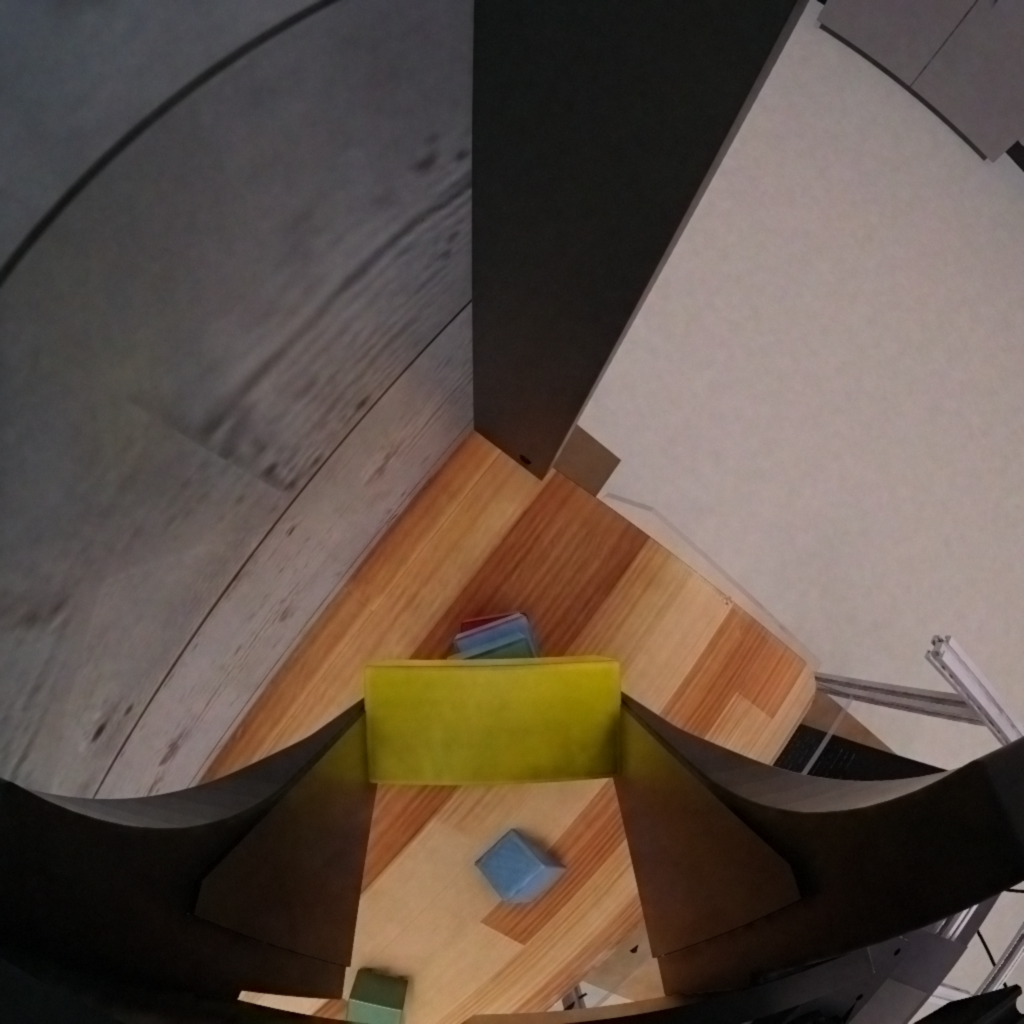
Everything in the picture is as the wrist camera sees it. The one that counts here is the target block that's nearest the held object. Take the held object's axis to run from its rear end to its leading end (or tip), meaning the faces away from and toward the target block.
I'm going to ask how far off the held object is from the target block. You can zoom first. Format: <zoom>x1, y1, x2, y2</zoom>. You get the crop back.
<zoom>340, 580, 640, 880</zoom>
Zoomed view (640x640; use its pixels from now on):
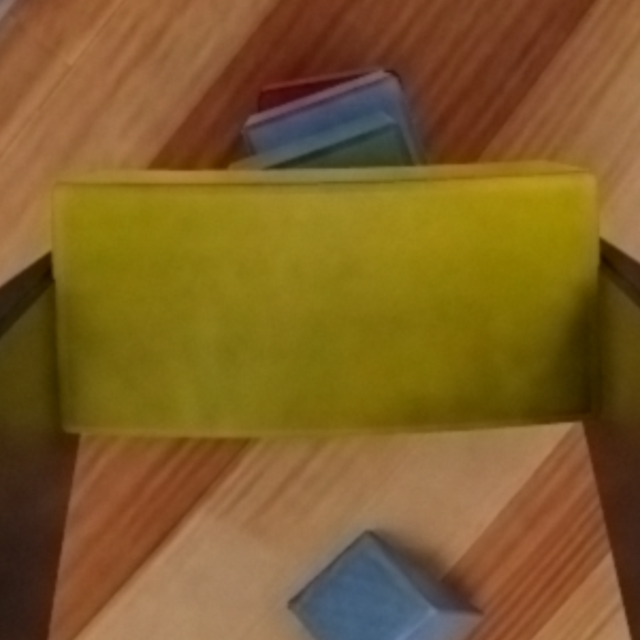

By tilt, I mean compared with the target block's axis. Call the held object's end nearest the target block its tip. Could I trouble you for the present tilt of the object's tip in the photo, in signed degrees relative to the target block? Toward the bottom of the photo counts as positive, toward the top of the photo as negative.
+4°

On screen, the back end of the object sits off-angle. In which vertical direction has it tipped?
Up

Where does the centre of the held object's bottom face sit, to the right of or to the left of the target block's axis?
left

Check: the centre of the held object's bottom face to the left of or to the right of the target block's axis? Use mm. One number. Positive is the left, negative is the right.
3

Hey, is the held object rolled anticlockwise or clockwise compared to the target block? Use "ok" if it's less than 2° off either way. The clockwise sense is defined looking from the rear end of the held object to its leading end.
clockwise

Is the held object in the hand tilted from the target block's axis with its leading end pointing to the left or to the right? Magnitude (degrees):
right, 2°

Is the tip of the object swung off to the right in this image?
Yes.

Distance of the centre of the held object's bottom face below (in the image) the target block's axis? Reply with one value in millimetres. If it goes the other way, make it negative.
0
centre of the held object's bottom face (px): (327, 275)
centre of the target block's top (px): (340, 242)
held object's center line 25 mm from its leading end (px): (327, 308)
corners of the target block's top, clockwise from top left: (217, 186), (397, 121), (462, 294), (284, 358)
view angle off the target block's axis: 11°
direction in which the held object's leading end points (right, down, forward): [-0.04, 0.22, 0.97]
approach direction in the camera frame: [-0.06, 0.16, 0.98]
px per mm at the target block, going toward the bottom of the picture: 6.4
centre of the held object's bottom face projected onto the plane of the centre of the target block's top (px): (322, 245)
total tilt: 4°
